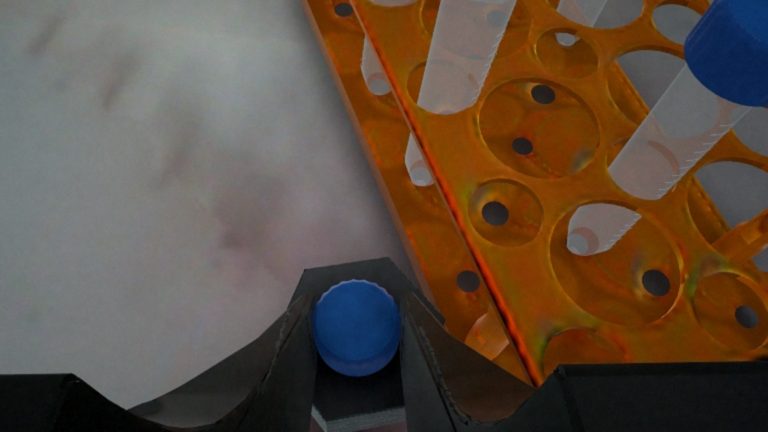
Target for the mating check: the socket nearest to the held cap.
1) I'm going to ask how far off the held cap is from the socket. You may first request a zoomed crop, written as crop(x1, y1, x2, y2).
crop(290, 272, 450, 432)
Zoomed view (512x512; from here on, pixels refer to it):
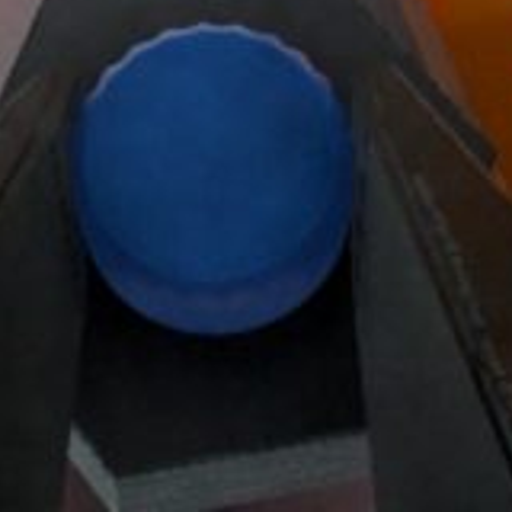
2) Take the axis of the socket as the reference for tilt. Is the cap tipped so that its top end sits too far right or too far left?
left
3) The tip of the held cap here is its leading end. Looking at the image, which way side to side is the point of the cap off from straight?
Right
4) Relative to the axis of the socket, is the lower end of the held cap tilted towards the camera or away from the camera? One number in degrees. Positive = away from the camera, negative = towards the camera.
+2
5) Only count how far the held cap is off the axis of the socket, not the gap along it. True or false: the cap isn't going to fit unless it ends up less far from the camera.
False
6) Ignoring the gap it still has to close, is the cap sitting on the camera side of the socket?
Yes
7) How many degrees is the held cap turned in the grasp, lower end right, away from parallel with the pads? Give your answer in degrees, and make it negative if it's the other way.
0
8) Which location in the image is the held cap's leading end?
(216,196)
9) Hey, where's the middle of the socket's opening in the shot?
(221,195)
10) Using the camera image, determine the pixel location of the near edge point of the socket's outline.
(208,335)
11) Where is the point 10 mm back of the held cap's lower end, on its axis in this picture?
(212,162)
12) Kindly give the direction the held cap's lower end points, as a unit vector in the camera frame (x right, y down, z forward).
[-0.01, 0.43, 0.90]
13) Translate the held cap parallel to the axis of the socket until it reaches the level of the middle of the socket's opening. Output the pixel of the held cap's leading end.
(215,205)
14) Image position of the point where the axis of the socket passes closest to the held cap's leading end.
(222,186)
